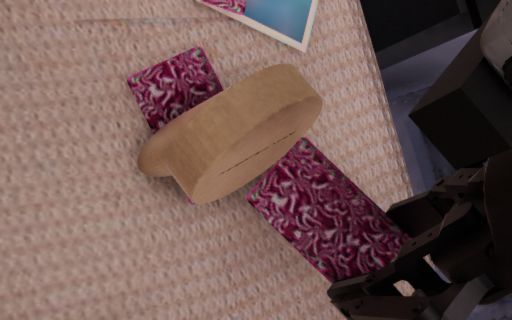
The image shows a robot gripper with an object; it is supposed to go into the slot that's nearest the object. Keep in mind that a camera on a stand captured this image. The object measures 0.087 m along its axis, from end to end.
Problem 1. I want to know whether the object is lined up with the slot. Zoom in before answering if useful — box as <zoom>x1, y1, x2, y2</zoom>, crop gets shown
<zoom>110, 20, 410, 320</zoom>
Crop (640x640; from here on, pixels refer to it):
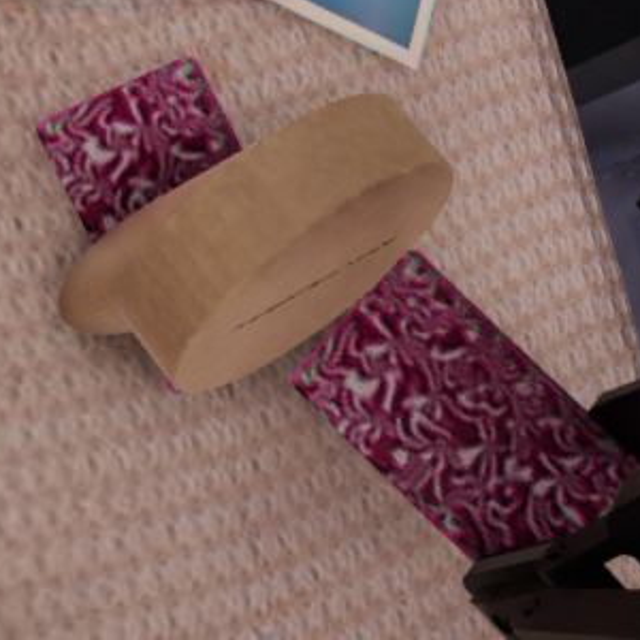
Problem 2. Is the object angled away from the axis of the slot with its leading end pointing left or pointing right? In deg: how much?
8° left
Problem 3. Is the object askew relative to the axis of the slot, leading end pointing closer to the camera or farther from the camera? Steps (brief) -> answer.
If it were straight, the object would be seen about 77° from end-on
It's seen about 91° from end-on
Its tail end leans 91 - 77 = 14° farther from the camera, so its leading end points closer to the camera
So: closer
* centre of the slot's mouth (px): [317, 282]
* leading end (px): [352, 310]
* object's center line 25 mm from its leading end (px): [422, 377]
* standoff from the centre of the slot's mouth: 12.3 mm
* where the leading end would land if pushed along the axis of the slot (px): [323, 273]
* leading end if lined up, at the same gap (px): [345, 319]
